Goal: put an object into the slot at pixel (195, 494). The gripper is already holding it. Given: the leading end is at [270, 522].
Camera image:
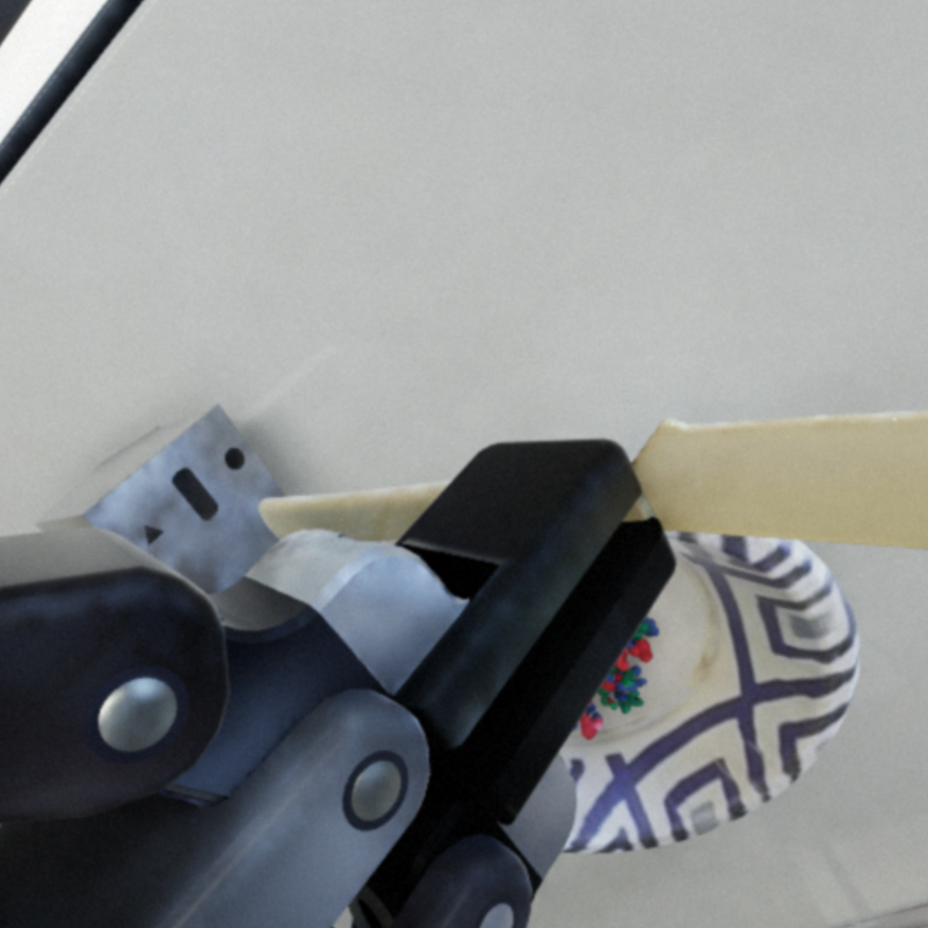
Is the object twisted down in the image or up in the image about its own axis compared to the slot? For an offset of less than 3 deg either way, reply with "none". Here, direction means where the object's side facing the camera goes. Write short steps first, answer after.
Across its leading end, its midline runs from [257, 505] to [282, 538]
Matched to the slot, that would run from [257, 505] to [282, 539]
So it's rolled about 0°
Final answer: none
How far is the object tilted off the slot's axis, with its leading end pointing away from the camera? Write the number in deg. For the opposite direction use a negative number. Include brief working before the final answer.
If it were straight, the object would be seen about 33° from end-on
It's seen about 33° from end-on
Its back end leans 33 - 33 = 0°
Final answer: 0
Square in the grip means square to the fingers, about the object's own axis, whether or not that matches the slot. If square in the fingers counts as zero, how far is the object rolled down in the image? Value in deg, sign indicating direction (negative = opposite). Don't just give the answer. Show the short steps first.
Across its leading end, its midline runs from [257, 505] to [282, 538]
Square in the fingers, that would run from [256, 505] to [282, 538]
So it's rolled about 1° up in the image
Final answer: -1
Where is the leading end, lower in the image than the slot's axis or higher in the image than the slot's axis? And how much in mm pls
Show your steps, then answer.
Leading end at [270, 522], slot at [195, 494]
Gap along the axis ≈ 25.7 mm
Pushed straight in, it lands at [214, 527]
Its miss has a component of 35.3 px down in the image
Scale that way ≈ 3.93 px/mm
Offset = 35.3 / 3.93 = 9.0 mm
Final answer: 9.0 mm lower
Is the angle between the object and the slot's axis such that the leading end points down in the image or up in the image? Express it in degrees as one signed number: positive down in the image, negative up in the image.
-1
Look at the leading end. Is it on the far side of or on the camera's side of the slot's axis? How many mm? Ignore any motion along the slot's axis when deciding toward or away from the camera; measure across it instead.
3.8 mm to the far side
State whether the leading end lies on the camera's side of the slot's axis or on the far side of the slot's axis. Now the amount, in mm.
3.8 mm to the far side
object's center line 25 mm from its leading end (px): [340, 519]
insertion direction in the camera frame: [-0.67, 0.08, 0.74]
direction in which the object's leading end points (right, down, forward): [-0.66, 0.05, 0.75]
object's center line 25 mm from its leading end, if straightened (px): [342, 515]
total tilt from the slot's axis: 2 deg
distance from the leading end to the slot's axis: 9.8 mm
